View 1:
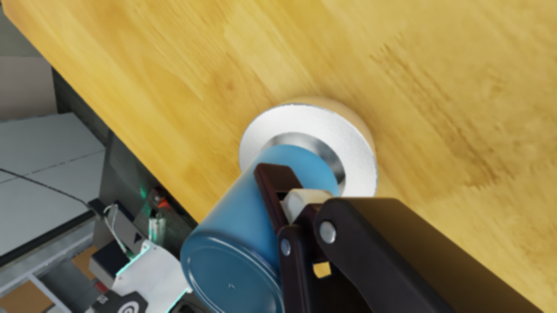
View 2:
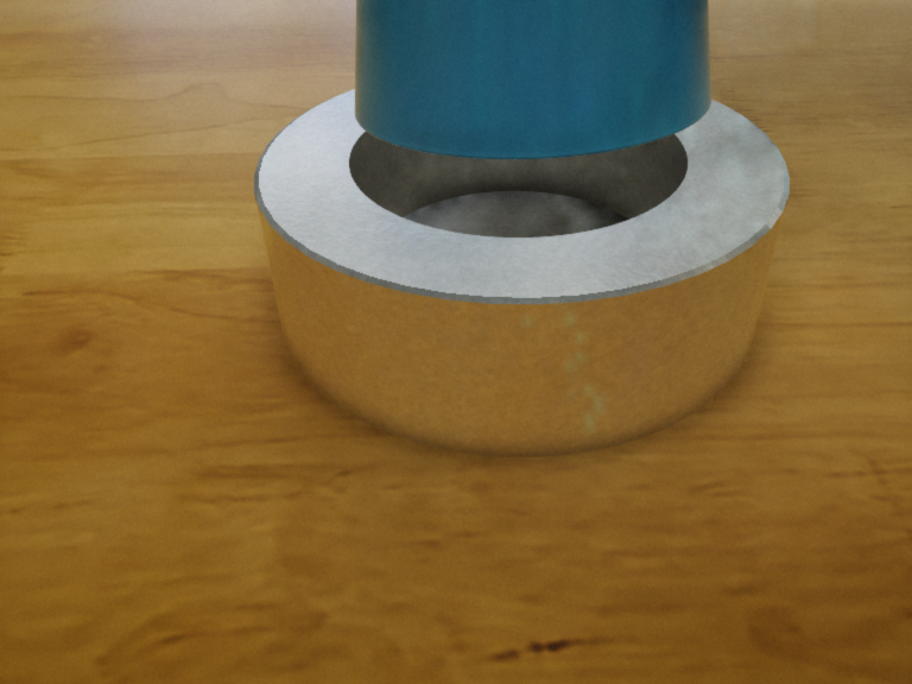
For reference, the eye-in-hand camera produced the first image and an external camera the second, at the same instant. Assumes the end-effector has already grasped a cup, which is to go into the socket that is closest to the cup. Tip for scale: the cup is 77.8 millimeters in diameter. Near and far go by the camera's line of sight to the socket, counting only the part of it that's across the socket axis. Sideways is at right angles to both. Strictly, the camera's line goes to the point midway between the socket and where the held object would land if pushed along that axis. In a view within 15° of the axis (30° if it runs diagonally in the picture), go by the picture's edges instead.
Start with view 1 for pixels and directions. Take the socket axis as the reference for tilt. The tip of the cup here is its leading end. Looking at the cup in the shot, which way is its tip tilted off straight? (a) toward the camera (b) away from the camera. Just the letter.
b

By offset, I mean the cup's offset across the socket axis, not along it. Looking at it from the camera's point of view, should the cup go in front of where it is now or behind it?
front

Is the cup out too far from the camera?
Yes
